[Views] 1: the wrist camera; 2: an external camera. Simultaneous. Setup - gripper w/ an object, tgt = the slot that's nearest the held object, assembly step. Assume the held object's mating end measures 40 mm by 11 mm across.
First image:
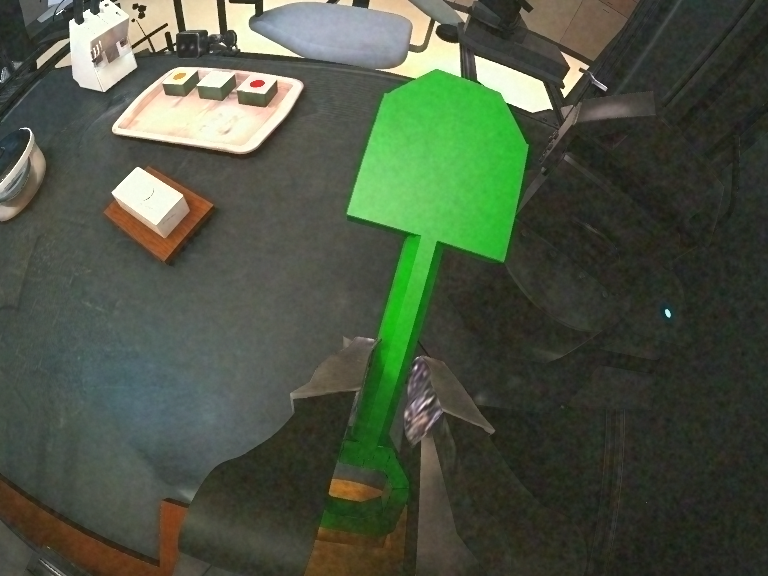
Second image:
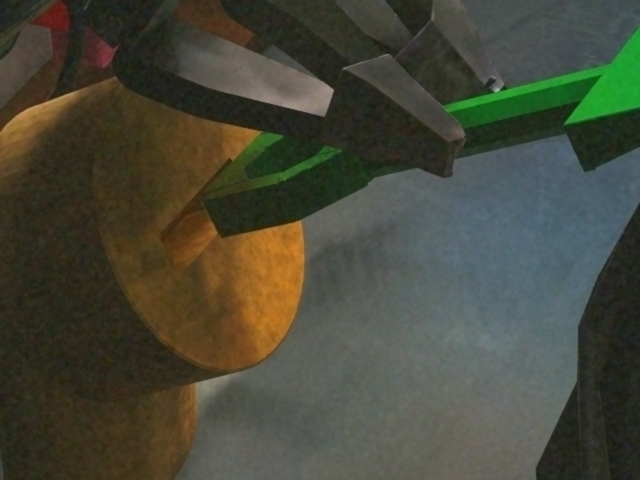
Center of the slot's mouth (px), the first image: (343, 534)
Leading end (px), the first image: (341, 522)
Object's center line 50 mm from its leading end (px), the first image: (373, 419)
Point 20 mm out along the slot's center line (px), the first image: (351, 503)
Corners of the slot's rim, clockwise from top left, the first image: (297, 517), (388, 530), (391, 548), (294, 535)
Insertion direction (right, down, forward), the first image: [-0.22, 0.97, 0.08]
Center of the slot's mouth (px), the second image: (206, 214)
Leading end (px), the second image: (238, 182)
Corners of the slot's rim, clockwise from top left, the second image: (230, 157), (251, 194), (180, 275), (158, 235)
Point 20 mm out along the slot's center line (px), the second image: (265, 196)
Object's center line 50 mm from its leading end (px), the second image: (395, 145)
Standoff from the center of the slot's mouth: 12.3 mm
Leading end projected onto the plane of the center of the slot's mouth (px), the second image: (202, 194)
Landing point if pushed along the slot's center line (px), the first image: (336, 541)

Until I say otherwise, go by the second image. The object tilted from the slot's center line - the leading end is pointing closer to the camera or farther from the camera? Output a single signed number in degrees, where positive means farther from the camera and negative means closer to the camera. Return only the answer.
2

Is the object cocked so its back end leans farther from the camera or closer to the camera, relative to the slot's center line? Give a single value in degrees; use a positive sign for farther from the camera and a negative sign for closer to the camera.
-2

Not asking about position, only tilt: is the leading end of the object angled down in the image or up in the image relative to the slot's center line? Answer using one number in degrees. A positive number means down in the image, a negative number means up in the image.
-3

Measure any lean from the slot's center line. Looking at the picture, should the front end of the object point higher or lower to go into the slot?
lower

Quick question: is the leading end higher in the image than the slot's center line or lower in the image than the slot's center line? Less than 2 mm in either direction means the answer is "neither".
Higher

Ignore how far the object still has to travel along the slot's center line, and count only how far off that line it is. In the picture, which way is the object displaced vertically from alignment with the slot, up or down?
Up

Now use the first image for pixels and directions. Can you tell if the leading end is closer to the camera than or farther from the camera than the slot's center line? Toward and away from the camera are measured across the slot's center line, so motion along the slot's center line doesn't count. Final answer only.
Closer

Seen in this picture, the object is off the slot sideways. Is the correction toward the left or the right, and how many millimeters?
Toward the right, 2.1 mm

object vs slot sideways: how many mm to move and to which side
2.1 mm, right

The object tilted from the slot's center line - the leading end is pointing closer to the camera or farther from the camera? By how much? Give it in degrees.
Closer, 3 deg
